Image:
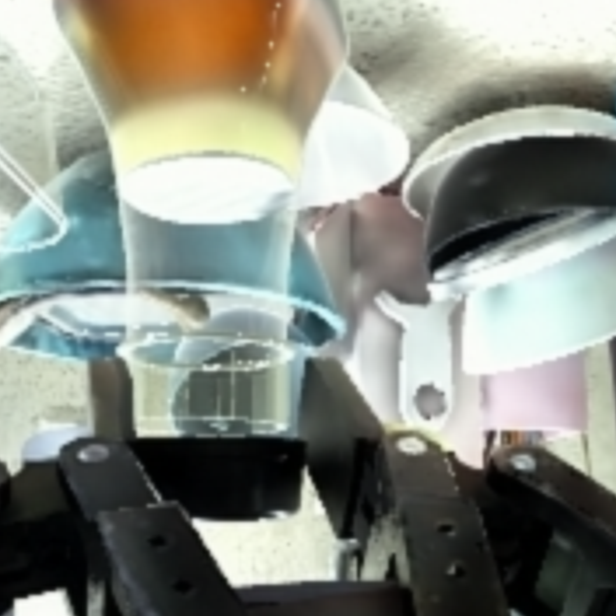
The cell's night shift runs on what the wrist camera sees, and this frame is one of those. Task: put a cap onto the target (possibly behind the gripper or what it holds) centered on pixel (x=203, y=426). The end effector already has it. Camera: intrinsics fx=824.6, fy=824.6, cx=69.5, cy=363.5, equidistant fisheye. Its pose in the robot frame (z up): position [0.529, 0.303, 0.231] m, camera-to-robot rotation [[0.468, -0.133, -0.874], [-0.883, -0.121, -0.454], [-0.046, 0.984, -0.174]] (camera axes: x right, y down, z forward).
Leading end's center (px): (211, 439)
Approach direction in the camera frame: [0.05, -0.98, 0.17]
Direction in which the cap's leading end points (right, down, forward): [0.03, -0.99, 0.12]
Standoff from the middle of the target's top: 2.6 mm
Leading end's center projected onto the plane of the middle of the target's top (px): (212, 427)
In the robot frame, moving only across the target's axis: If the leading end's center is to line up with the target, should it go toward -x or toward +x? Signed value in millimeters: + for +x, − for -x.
-1.1
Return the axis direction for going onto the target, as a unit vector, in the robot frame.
[0.00, 0.00, -1.00]
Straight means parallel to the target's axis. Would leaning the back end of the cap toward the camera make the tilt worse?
No
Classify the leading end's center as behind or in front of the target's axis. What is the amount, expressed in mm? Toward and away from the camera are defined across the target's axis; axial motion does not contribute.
Hard to tell from this view: probably between 7.0 mm in front and 22.0 mm behind. I'd look again from closer, or from another side.
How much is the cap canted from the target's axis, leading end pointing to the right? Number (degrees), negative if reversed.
0
